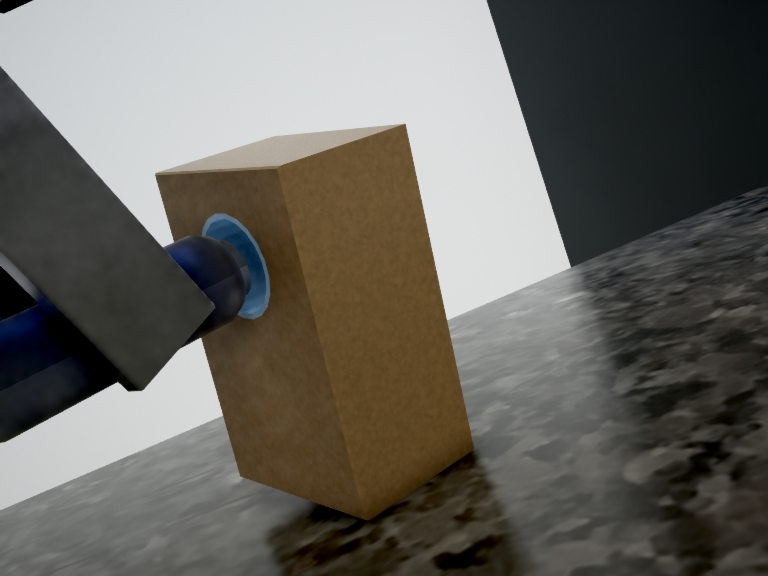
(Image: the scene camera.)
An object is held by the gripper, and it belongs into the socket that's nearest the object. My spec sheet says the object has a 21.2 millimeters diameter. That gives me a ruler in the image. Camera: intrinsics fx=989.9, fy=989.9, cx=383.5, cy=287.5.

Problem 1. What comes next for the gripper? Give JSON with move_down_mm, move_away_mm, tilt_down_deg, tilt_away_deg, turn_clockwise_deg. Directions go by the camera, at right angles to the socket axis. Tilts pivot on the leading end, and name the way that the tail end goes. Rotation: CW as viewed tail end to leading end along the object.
{"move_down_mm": 0.0, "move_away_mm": -0.6, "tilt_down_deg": -4, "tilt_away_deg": -1, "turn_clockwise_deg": 0}
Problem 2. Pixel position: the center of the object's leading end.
[231, 268]
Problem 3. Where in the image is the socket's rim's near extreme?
[259, 256]
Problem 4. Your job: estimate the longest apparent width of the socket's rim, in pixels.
100 px
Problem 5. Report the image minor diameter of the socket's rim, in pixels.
51 px
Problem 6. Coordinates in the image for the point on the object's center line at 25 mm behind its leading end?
[138, 314]
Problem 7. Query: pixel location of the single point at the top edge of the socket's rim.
[215, 220]
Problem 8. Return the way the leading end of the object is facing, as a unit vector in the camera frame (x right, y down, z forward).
[0.70, -0.40, 0.60]
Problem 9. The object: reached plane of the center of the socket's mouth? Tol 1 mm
yes
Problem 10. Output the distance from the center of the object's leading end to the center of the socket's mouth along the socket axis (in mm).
1 mm
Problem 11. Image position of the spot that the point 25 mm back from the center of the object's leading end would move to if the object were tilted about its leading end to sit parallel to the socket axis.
[136, 306]
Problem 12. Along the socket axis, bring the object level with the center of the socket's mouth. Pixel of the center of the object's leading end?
[233, 267]
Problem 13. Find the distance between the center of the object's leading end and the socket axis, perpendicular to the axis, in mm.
1 mm
